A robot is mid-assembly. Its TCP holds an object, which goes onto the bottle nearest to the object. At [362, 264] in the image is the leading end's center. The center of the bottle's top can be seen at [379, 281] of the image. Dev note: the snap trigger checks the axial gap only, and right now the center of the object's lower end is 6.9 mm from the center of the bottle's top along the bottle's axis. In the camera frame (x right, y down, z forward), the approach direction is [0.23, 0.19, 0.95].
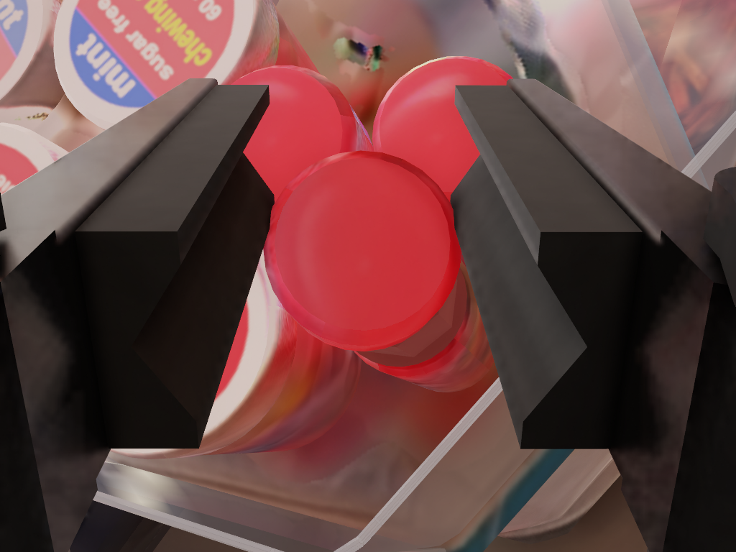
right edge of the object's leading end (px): [449, 263]
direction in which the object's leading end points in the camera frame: [-0.01, 0.14, 0.99]
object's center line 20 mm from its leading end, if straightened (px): [329, 234]
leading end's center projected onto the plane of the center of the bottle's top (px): [371, 272]
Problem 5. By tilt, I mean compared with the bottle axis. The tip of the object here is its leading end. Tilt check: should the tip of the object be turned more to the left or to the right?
right
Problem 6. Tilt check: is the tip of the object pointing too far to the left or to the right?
left
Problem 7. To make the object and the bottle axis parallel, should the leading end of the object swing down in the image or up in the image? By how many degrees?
down, 3.3 deg
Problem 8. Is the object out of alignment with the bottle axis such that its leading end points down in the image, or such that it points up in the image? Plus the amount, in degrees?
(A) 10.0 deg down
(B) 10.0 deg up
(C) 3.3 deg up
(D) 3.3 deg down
C
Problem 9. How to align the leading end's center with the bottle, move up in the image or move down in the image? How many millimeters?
down, 1.7 mm
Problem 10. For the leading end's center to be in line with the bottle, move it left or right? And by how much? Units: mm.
right, 1.3 mm
